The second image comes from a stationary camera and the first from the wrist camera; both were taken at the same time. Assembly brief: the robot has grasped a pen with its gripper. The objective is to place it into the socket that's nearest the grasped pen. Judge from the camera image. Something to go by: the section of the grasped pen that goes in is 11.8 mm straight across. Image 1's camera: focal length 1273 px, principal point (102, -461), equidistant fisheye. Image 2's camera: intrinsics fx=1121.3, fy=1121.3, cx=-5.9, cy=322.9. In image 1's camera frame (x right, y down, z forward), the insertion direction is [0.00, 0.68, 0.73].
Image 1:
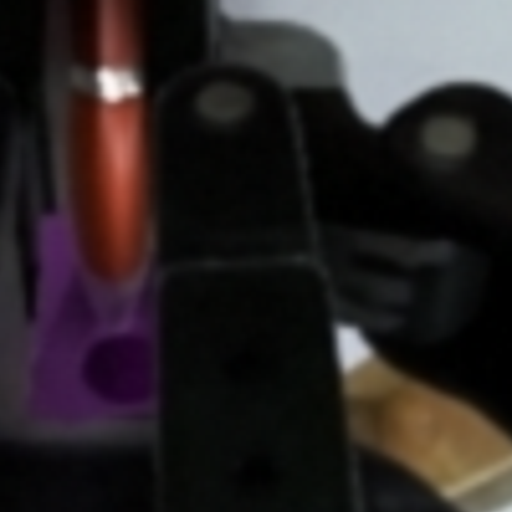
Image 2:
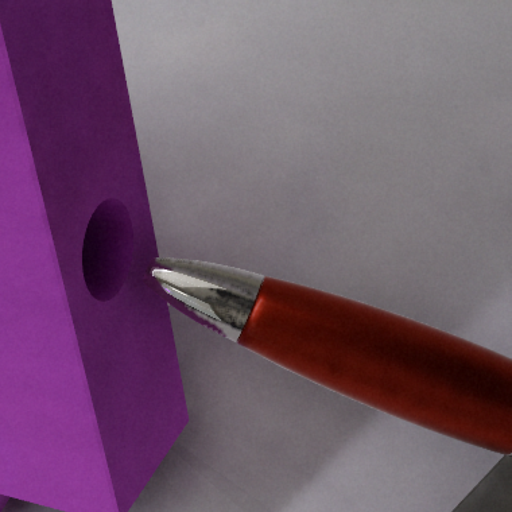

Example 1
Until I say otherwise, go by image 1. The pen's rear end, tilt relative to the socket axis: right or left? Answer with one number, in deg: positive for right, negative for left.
-1
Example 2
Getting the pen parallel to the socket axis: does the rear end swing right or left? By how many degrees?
Right, 1°
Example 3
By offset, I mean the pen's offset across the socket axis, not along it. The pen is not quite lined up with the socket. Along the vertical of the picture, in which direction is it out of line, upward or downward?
Upward
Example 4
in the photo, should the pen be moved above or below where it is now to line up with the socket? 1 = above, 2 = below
2
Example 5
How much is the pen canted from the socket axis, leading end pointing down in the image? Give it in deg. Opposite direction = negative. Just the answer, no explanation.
28
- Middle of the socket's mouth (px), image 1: (126, 359)
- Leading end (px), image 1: (114, 317)
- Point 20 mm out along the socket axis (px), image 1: (129, 344)
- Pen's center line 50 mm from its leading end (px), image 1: (113, 81)
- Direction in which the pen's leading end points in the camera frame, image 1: [0.01, 0.95, 0.32]
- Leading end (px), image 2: (146, 269)
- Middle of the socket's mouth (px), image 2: (108, 250)
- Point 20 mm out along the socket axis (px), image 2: (247, 265)
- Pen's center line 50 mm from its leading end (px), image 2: (500, 407)
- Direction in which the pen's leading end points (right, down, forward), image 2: [-0.92, -0.37, 0.15]
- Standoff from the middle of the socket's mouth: 2.9 mm
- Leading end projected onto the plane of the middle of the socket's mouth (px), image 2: (128, 267)
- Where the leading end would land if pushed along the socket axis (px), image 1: (114, 320)
